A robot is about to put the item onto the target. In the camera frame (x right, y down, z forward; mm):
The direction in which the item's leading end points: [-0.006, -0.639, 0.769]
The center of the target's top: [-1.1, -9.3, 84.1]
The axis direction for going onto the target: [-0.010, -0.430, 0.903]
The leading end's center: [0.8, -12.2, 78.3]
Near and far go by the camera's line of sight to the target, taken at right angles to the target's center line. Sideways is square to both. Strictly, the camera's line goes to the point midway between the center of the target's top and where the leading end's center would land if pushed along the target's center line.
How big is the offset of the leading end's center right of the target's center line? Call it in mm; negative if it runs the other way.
1.9

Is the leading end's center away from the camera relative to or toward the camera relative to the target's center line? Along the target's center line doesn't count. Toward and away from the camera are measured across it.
Toward

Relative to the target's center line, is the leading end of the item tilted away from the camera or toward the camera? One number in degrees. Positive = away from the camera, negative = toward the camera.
-14

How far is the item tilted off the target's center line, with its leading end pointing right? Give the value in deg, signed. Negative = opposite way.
1
